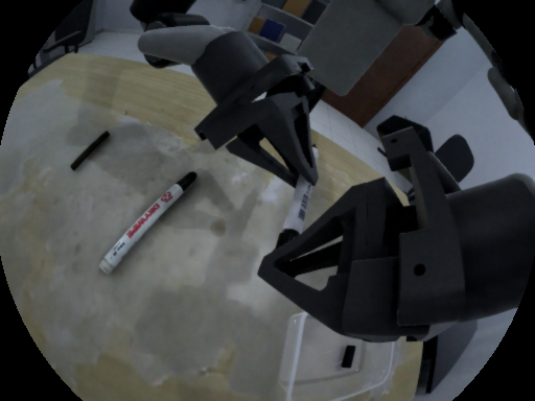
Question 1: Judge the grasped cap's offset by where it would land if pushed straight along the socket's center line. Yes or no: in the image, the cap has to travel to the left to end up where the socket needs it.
No
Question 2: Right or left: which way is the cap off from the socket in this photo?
It's off to the left.
